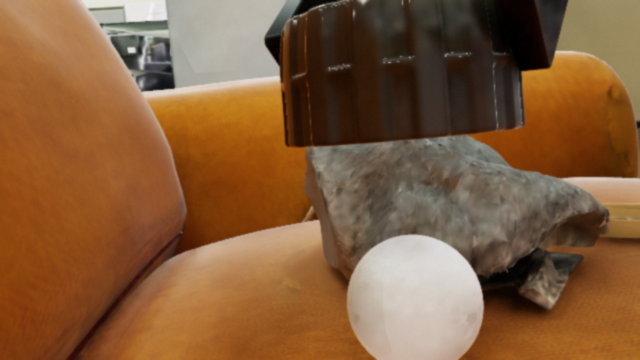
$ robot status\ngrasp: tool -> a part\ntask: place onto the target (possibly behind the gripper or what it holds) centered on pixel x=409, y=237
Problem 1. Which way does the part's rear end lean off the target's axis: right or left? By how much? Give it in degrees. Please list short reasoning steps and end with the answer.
Bottom at (401, 138)
30 mm back along its center line: (392, 23)
If it were straight, that would be at (393, 23)
The difference has a component of 0.6 px left
At about 3.9 px/mm, that's 0.6 / 3.9 = 0.2 mm
Its rear end leans asin(0.2 / 30) = 0° that way
So: 0°

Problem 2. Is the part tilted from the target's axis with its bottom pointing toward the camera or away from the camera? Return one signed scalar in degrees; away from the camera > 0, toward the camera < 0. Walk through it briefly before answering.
Bottom at (401, 138)
30 mm back along its center line: (392, 23)
If it were straight, that would be at (393, 23)
The difference has a component of 0.2 px away from the camera
At about 0.71 px/mm, that's 0.2 / 0.71 = 0.3 mm
Its rear end leans asin(0.3 / 30) = 1° that way, so its bottom points toward the camera
So: -1
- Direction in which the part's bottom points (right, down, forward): [0.09, 0.99, 0.09]
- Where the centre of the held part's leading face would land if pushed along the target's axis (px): (407, 239)
